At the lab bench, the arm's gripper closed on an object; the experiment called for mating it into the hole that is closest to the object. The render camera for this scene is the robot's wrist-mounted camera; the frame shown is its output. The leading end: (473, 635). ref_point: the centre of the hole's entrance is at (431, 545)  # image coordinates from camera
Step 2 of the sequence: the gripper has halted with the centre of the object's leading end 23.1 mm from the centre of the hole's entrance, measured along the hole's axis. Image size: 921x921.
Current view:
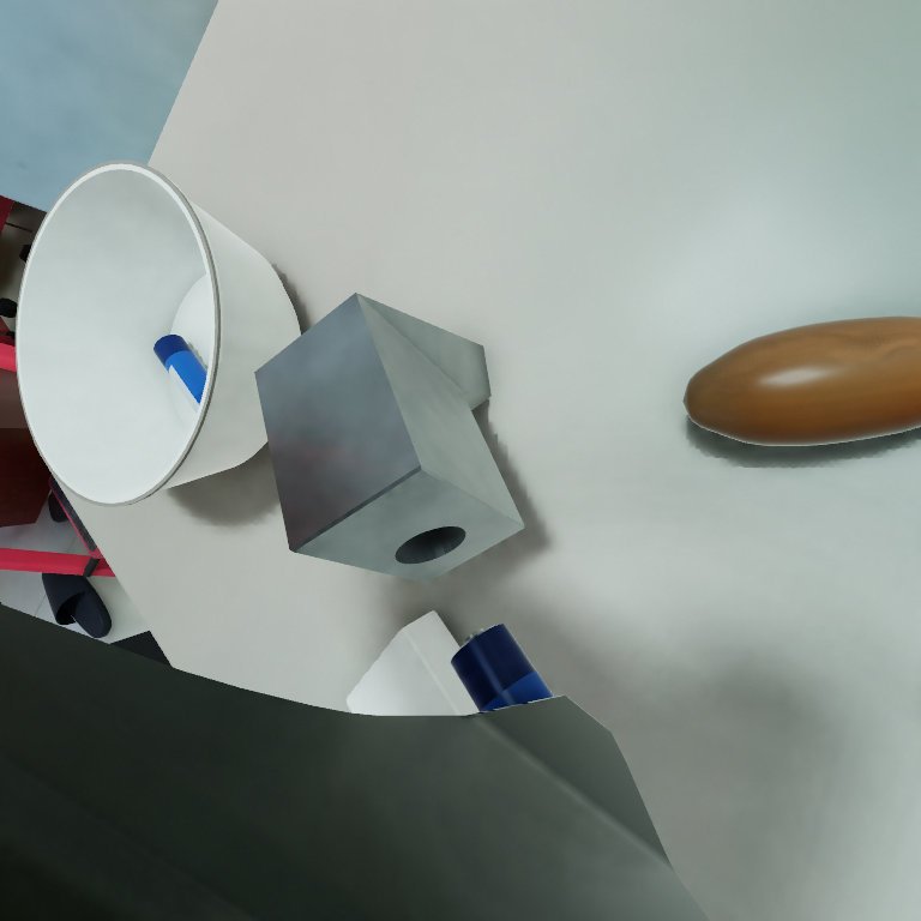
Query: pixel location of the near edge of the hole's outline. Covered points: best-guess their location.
(425, 531)
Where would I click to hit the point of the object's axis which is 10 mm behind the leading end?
(499, 677)
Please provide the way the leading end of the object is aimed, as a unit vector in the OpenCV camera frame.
[-0.54, -0.70, 0.47]
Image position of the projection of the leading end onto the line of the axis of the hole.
(464, 639)
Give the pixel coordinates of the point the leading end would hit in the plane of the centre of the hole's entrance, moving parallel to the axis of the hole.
(439, 542)
